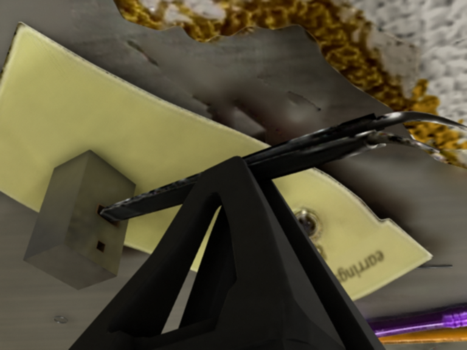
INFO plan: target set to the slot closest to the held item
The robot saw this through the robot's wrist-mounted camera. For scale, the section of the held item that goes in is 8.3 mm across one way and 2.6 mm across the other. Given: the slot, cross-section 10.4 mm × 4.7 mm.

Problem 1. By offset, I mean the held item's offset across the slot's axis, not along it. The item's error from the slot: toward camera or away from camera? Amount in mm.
Toward camera, 4.5 mm.
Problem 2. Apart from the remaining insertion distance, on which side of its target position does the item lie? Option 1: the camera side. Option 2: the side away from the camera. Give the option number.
1
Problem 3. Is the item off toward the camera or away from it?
toward
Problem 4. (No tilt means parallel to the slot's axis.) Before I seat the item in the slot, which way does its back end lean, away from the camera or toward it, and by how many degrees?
Toward the camera, by 5 degrees.
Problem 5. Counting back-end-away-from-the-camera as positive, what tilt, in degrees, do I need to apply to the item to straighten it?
5 degrees
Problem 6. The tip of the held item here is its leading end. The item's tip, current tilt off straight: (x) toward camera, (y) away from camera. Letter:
y
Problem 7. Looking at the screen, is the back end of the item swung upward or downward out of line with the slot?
downward
